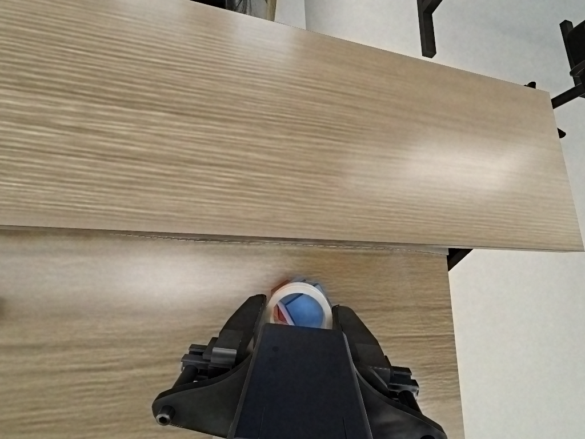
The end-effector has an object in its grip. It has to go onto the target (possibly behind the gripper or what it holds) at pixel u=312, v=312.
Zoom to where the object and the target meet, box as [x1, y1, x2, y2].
[220, 230, 390, 400]
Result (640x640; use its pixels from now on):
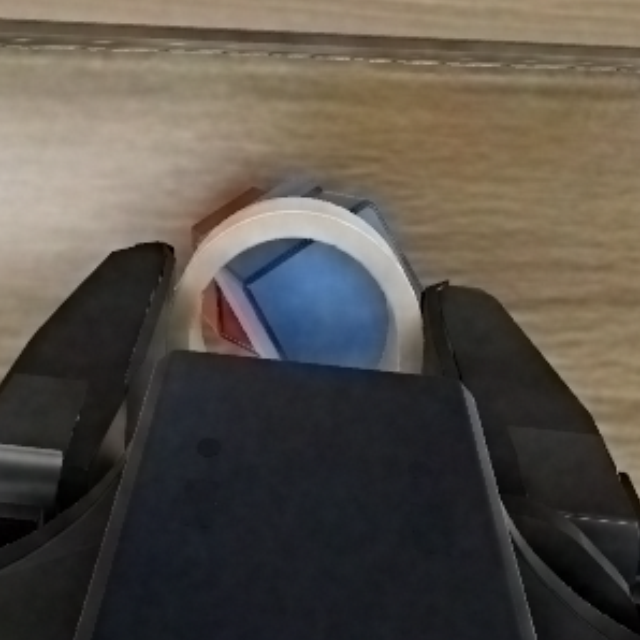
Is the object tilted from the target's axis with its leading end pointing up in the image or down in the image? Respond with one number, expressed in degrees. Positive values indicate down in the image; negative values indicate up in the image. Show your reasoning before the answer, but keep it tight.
Leading end at (294, 317)
10 mm back along its center line: (294, 335)
If it were straight, that would be at (309, 329)
The difference has a component of 5.3 px down in the image
At about 6.61 px/mm, that's 5.3 / 6.61 = 0.8 mm
Its tail end leans asin(0.8 / 10) = 5° that way, so its leading end points up in the image
Final answer: -5
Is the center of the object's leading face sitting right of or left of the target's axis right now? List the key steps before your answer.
Leading end at (294, 317), target at (348, 310)
Gap along the axis ≈ 6.3 mm
Pushed straight on, it lands at (285, 310)
Its miss has a component of 62.3 px left
Scale that way ≈ 5.35 px/mm
Offset = 62.3 / 5.35 = 11.6 mm
Final answer: left
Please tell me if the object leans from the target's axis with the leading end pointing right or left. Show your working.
Leading end at (294, 317)
10 mm back along its center line: (294, 335)
If it were straight, that would be at (309, 329)
The difference has a component of 14.7 px left
At about 6.02 px/mm, that's 14.7 / 6.02 = 2.4 mm
Its tail end leans asin(2.4 / 10) = 14° that way, so its leading end points right
Final answer: right
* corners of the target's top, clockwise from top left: (238, 283), (372, 194), (453, 336), (322, 434)
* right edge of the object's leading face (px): (413, 320)
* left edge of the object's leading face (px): (176, 314)
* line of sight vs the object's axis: 15°
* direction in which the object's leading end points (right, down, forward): [0.03, 0.12, 0.99]
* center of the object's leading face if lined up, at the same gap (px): (359, 317)
